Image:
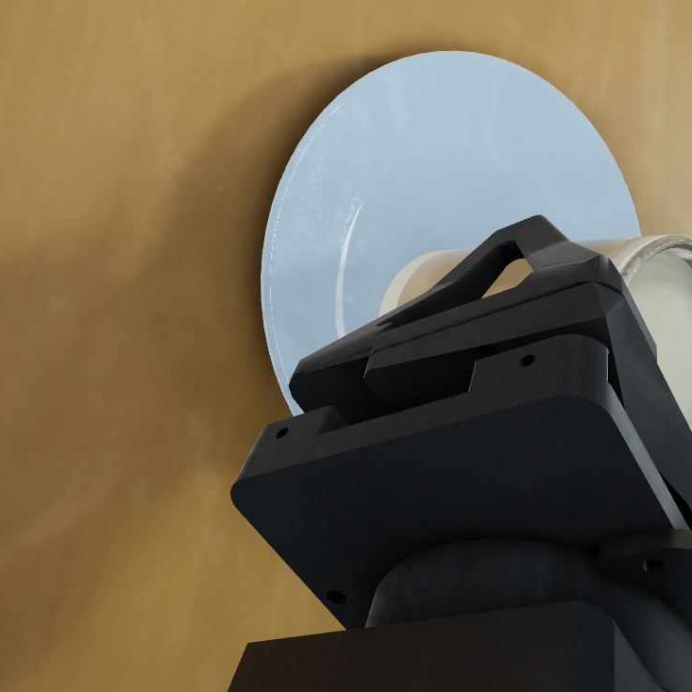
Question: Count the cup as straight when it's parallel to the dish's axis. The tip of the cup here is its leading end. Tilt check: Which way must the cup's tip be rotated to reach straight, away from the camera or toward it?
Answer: The tip must be rotated 4.9° away from the camera.
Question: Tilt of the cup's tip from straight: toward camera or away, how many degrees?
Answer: Toward, 4.9°
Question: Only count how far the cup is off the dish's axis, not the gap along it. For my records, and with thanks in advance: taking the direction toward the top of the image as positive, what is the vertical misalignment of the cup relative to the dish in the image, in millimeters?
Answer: -13 mm
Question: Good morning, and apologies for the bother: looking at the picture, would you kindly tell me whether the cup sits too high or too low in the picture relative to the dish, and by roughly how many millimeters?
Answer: Too low, by 13 mm
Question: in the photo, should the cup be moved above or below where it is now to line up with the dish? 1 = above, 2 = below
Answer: 1
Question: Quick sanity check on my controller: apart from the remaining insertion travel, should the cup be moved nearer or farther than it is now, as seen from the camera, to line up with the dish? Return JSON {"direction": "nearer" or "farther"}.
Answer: {"direction": "farther"}
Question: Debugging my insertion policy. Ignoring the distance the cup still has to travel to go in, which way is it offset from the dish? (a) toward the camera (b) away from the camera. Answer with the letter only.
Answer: a
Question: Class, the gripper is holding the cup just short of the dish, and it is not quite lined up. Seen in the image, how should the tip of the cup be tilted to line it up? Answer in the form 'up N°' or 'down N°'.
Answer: down 4.2°
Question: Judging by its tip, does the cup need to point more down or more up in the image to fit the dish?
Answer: down
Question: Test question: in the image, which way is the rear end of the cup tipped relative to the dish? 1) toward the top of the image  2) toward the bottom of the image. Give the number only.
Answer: 2
